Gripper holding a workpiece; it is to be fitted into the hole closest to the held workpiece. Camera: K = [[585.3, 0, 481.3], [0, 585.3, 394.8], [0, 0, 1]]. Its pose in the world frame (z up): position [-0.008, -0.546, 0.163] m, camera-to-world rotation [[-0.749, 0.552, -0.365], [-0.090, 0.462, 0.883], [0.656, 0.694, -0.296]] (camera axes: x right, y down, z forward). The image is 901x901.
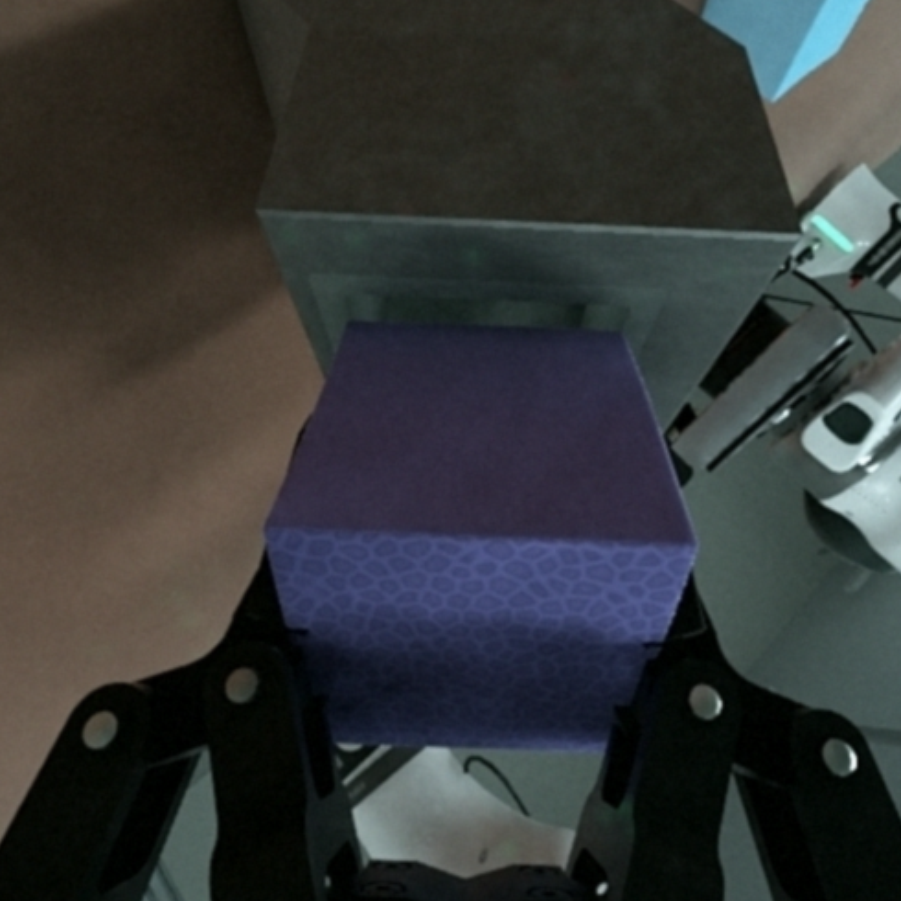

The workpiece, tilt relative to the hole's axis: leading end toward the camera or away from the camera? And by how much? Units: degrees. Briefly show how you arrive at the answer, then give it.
If it were straight, the workpiece would be seen about 65° from end-on
It's seen about 39° from end-on
Its tail end leans 65 - 39 = 26° toward the camera, so its leading end points away from the camera
So: Away, 26°
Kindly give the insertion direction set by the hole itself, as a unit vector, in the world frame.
[-0.69, 0.02, -0.73]
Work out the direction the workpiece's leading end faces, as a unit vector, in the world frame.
[-0.62, 0.46, -0.63]
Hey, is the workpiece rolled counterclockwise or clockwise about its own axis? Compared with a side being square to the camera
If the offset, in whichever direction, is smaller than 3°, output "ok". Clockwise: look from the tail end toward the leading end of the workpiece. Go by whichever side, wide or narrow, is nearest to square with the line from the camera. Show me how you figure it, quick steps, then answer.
Across its leading end, its midline runs from [358, 428] to [602, 438]
Square to the camera, that would run from [358, 430] to [602, 436]
So it's rolled about 1° clockwise
So: ok
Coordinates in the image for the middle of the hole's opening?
[483, 375]
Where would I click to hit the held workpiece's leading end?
[480, 433]
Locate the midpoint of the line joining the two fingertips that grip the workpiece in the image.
[482, 429]
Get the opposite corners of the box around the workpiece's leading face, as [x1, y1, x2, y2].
[346, 317, 624, 523]
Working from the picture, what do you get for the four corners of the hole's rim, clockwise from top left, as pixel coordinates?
[341, 293], [632, 306], [580, 431], [378, 423]
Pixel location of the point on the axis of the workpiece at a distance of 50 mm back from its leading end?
[476, 609]
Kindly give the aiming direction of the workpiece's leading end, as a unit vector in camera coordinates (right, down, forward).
[0.01, -0.57, 0.82]
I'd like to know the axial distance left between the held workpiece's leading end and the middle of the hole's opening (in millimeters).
16.9 mm
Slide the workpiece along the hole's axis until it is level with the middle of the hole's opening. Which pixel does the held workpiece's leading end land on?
[482, 374]
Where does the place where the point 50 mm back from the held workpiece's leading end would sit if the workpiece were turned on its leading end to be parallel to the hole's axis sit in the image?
[471, 653]
